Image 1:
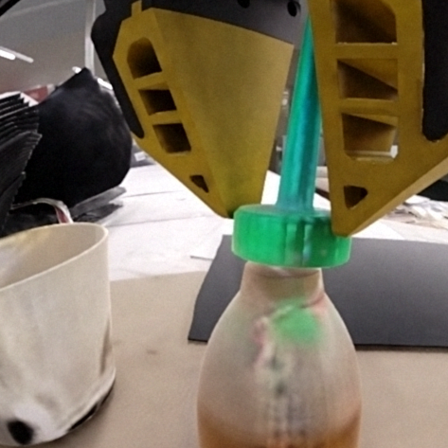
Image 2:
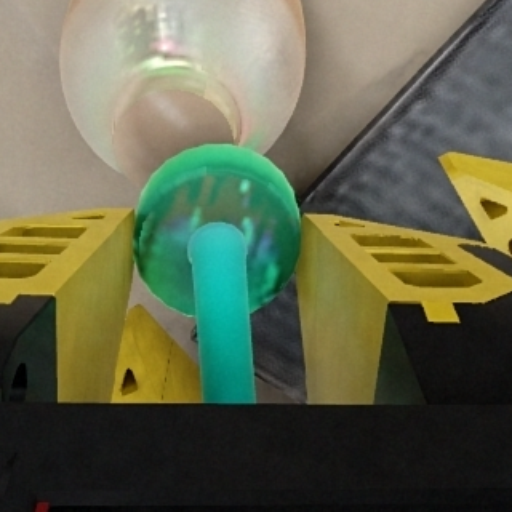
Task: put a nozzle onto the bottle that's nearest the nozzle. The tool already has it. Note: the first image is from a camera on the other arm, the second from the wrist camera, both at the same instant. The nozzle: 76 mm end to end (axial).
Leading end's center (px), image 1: [290, 254]
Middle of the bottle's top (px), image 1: [283, 265]
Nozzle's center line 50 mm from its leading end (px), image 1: [305, 73]
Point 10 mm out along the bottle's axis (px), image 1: [284, 235]
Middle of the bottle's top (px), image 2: [174, 145]
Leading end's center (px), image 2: [217, 218]
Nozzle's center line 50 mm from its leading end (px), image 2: [217, 379]
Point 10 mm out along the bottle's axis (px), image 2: [171, 168]
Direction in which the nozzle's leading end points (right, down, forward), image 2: [-0.09, -0.23, 0.97]
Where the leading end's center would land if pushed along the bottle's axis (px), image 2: [217, 196]
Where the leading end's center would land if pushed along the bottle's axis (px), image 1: [289, 282]

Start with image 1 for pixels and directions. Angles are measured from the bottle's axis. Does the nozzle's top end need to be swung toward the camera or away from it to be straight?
The top end needs to be swung toward the camera.

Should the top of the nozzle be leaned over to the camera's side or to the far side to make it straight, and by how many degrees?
To the camera's side, 5 degrees.

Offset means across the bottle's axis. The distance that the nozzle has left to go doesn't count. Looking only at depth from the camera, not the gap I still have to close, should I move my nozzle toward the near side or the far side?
Toward the far side.

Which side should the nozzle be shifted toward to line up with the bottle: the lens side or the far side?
the far side

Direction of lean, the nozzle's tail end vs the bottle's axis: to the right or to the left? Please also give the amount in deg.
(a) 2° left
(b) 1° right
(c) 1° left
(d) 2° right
d

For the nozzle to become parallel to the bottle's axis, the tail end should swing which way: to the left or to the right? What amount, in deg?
Left, 2°
